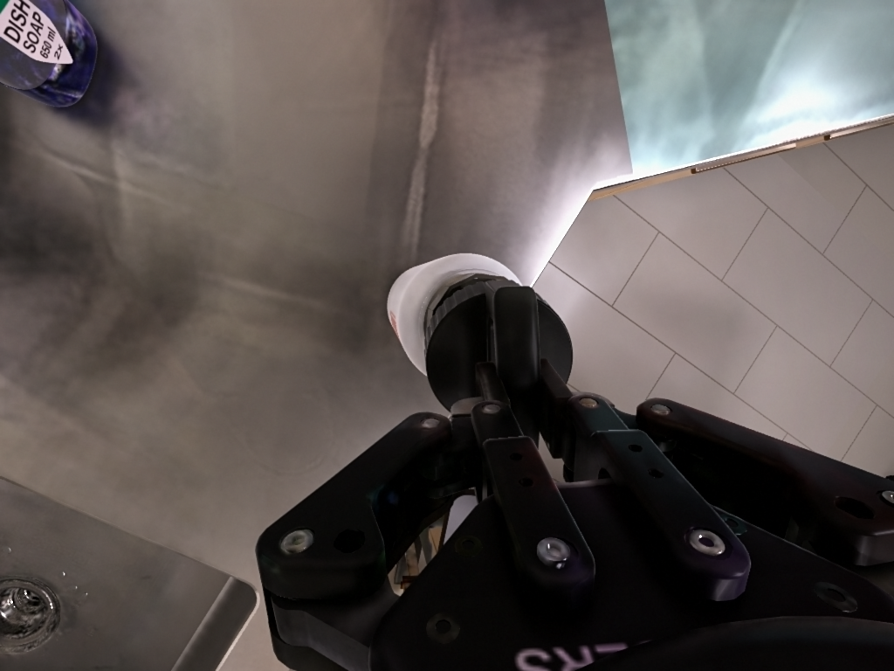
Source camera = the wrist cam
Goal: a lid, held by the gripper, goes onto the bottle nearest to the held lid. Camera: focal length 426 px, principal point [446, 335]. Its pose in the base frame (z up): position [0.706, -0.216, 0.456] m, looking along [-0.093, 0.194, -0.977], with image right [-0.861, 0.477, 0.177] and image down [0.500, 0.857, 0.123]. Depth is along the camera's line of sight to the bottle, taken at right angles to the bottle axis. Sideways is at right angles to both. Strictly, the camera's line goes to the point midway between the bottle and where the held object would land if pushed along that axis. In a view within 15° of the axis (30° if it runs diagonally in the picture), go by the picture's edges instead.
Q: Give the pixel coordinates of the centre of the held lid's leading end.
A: [492, 347]
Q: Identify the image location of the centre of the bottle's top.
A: [484, 329]
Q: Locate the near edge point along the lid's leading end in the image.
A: [431, 318]
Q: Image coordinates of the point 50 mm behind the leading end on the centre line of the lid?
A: [512, 391]
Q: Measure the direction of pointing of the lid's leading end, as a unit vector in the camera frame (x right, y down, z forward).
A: [-0.05, -0.32, 0.95]
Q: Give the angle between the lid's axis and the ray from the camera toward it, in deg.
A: 22°
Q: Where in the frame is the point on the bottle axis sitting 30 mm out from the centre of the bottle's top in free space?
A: [500, 336]
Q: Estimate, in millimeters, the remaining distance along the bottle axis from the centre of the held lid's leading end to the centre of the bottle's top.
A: 25.7 mm
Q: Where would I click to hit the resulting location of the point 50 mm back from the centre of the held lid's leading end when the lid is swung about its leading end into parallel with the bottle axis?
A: [528, 366]
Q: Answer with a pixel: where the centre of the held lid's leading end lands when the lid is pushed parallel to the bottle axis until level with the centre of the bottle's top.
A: [479, 340]
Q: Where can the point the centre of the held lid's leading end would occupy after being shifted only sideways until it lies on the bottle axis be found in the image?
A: [498, 335]
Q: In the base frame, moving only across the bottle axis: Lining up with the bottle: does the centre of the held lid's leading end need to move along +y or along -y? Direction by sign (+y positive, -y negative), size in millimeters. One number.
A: -4.0
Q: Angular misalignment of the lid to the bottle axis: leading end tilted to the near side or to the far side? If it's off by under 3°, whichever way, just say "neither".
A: neither
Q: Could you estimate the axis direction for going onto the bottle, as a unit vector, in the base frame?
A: [0.00, 0.00, -1.00]
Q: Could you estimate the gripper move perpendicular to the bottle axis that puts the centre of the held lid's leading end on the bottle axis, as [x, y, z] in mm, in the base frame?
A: [-5.4, -4.0, 0.0]
